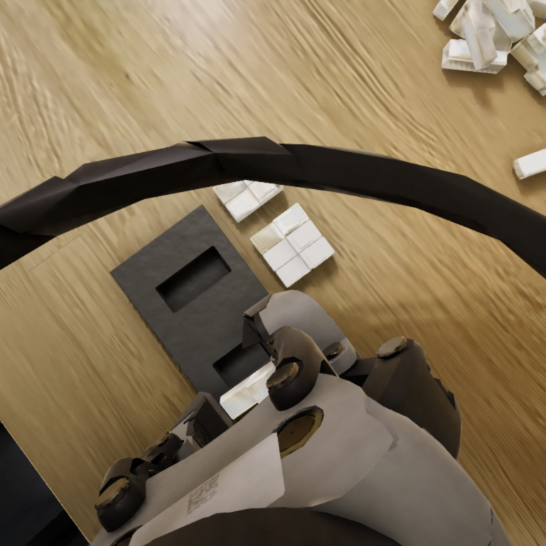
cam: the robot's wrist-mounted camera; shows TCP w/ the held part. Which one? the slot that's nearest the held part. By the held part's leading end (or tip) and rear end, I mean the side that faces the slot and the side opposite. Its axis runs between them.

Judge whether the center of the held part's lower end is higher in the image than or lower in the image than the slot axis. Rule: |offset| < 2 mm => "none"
lower
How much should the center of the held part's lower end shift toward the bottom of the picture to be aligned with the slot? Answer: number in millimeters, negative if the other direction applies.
-11.5
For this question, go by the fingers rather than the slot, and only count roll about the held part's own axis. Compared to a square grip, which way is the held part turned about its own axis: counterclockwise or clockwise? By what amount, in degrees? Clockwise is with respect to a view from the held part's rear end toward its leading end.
1° clockwise
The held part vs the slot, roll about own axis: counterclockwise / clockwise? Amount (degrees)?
1° clockwise
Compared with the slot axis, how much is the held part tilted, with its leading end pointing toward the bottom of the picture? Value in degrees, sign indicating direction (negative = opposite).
-10
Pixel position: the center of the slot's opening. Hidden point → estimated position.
(250, 355)
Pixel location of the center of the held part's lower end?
(252, 386)
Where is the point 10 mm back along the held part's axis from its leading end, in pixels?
(253, 396)
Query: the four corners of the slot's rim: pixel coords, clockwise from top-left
(211, 365), (269, 321), (288, 346), (230, 390)
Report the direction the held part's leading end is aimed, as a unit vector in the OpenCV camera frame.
[-0.07, -0.14, 0.99]
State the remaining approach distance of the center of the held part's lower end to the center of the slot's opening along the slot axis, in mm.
Can't tell exactly when looking along the axis: probably 0 to 17 mm. A side view would help.
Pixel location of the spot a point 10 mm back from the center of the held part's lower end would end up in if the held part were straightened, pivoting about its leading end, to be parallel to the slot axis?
(251, 392)
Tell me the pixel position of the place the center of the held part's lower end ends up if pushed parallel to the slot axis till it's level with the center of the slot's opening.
(252, 383)
